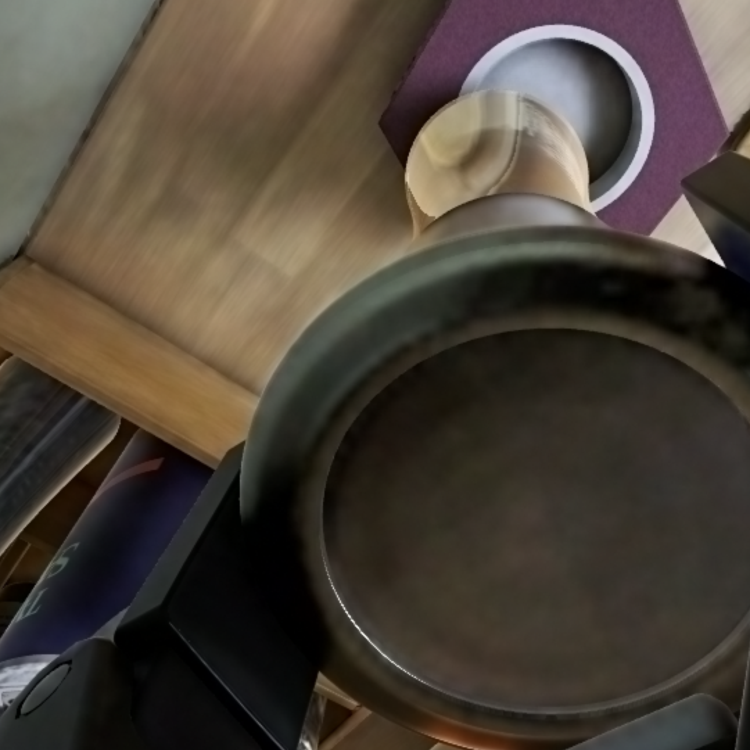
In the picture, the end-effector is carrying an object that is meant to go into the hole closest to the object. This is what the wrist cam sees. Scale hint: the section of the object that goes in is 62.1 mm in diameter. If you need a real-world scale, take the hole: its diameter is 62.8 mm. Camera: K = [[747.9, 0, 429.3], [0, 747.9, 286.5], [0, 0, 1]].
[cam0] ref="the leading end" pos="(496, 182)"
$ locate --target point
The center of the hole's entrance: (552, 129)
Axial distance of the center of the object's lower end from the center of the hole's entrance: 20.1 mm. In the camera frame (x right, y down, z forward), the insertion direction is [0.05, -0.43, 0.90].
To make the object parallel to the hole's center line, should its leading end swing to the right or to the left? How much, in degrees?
1° right
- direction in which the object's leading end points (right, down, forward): [0.06, -0.33, 0.94]
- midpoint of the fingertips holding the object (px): (500, 356)

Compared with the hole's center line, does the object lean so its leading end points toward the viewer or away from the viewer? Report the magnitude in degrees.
6° away

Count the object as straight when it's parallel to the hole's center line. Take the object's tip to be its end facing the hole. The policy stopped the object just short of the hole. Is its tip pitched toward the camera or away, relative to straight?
Its tip is pitched away from the camera.

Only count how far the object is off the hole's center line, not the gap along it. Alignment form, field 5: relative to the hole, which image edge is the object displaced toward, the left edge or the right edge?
Left edge

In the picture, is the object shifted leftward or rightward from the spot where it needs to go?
It's shifted leftward.
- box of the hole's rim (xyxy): [464, 38, 641, 212]

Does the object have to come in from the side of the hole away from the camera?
Yes

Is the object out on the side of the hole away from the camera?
Yes
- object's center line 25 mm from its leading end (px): (498, 197)
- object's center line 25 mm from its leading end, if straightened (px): (498, 206)
